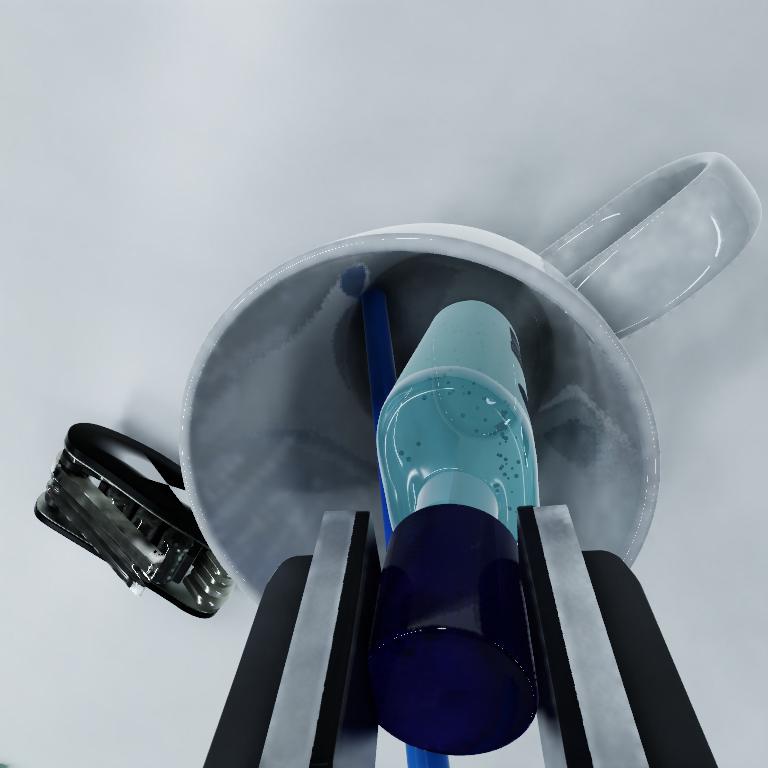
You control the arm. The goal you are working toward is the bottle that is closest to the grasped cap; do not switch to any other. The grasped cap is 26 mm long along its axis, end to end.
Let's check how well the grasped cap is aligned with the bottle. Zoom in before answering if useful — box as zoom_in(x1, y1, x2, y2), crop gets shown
zoom_in(340, 400, 690, 750)
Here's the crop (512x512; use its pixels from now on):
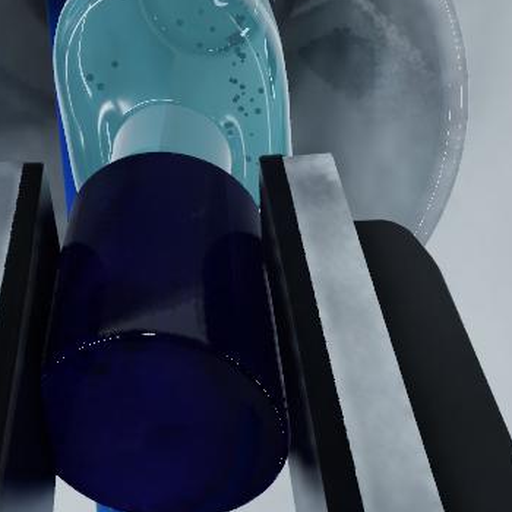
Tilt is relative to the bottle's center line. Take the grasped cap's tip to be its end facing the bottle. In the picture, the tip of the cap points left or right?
left
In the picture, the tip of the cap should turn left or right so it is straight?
right
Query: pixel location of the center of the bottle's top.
(172, 159)
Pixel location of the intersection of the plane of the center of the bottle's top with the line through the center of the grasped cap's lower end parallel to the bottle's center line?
(173, 172)
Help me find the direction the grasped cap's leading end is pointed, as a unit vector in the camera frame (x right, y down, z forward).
[0.15, -0.39, 0.91]
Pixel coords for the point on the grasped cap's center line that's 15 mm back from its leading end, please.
(160, 332)
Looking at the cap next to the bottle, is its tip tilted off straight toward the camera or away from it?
Its tip is tilted off toward the camera.
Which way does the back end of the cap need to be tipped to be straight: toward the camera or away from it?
The back end needs to be tipped toward the camera.
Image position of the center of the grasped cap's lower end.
(165, 230)
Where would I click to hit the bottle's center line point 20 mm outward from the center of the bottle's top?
(157, 257)
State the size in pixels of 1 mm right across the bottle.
7.8
